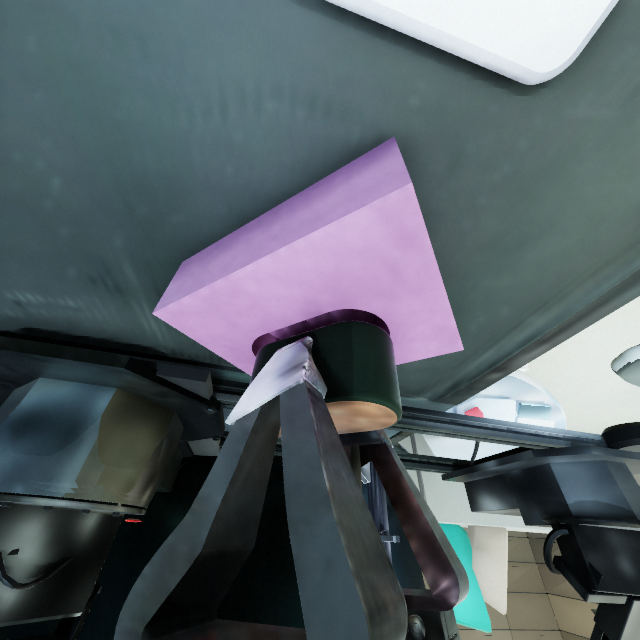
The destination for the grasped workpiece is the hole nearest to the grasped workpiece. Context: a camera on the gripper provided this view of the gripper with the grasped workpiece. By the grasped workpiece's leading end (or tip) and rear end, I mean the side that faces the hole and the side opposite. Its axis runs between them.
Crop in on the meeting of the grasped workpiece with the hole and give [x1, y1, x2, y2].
[220, 200, 510, 490]
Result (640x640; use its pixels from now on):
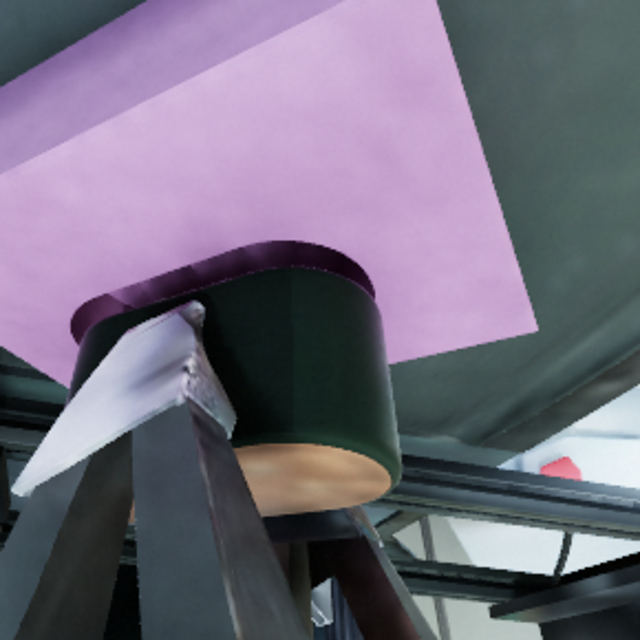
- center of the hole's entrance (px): (214, 321)
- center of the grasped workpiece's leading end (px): (222, 336)
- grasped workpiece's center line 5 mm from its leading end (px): (221, 355)
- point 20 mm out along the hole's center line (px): (208, 406)
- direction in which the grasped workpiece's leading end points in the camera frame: [0.06, -0.78, 0.63]
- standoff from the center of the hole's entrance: 0.22 cm
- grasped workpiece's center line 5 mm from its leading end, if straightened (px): (221, 355)
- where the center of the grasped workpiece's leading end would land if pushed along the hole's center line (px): (223, 327)

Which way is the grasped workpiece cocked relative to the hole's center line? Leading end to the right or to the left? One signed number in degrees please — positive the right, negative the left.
1

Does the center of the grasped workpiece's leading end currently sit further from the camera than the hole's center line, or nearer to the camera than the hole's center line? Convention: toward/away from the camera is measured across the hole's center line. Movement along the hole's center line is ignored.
further

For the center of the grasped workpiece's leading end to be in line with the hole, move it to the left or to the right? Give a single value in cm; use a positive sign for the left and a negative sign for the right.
0.21
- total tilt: 1 degree
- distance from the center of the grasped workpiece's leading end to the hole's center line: 0.30 cm
